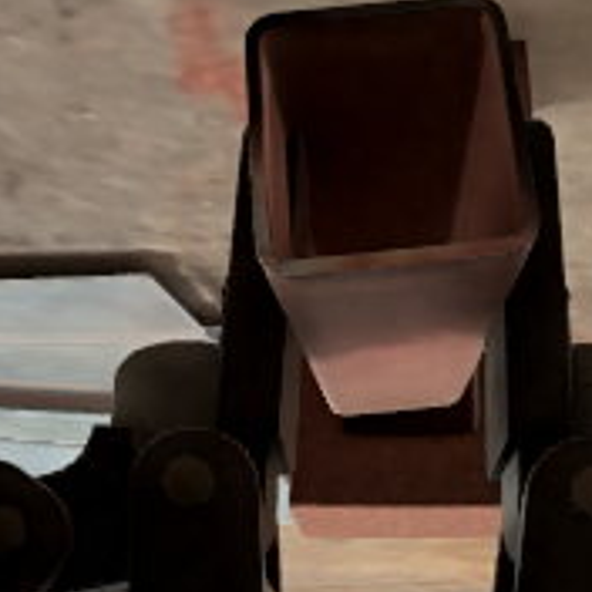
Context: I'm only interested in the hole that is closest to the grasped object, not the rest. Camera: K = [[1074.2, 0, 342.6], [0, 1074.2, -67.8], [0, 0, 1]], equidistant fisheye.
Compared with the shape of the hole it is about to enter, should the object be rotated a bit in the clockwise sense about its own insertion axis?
Yes
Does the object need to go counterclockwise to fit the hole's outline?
No
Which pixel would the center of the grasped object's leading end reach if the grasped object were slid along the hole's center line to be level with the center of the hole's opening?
(391, 368)
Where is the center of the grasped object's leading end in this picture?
(390, 344)
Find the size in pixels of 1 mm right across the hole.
5.2
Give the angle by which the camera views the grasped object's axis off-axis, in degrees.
10°
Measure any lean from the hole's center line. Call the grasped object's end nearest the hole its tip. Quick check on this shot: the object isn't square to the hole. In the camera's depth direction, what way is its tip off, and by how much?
Away from the camera, 10°
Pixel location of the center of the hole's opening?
(408, 368)
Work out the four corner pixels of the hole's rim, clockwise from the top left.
(340, 302), (476, 301), (479, 435), (335, 435)
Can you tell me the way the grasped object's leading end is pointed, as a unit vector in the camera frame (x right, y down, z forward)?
[0.04, 0.53, 0.85]
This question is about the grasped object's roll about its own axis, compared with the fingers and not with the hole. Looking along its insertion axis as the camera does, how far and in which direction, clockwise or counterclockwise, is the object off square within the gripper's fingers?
It's 7° counterclockwise off square in the fingers.
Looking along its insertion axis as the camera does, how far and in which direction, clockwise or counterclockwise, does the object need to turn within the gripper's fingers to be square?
It needs to turn 7° clockwise in the fingers.
